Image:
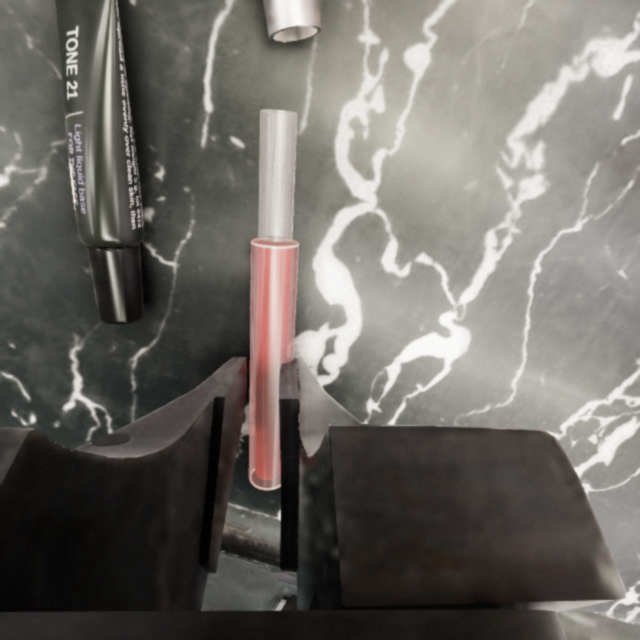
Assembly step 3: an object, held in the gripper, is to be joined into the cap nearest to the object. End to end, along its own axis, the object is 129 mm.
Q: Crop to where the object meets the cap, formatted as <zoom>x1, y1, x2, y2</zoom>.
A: <zoom>150, 0, 430, 280</zoom>
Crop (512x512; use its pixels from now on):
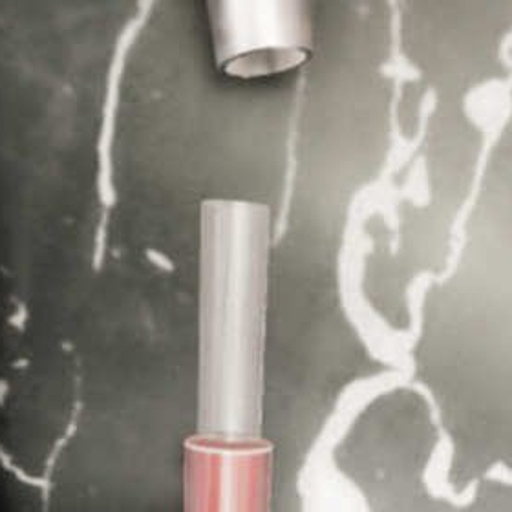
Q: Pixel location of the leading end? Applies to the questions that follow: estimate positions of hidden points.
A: (235, 204)
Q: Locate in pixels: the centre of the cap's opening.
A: (265, 63)
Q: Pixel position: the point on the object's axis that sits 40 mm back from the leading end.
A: (228, 460)
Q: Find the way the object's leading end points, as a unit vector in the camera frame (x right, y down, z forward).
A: [0.07, -0.93, -0.35]
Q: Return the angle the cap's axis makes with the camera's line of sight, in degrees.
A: 77 degrees
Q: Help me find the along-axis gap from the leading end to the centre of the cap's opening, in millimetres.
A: 17 mm
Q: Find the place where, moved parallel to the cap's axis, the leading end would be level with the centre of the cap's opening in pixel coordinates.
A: (214, 74)
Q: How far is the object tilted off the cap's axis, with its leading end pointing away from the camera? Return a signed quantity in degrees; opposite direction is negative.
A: 0
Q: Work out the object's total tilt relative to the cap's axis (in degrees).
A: 12 degrees
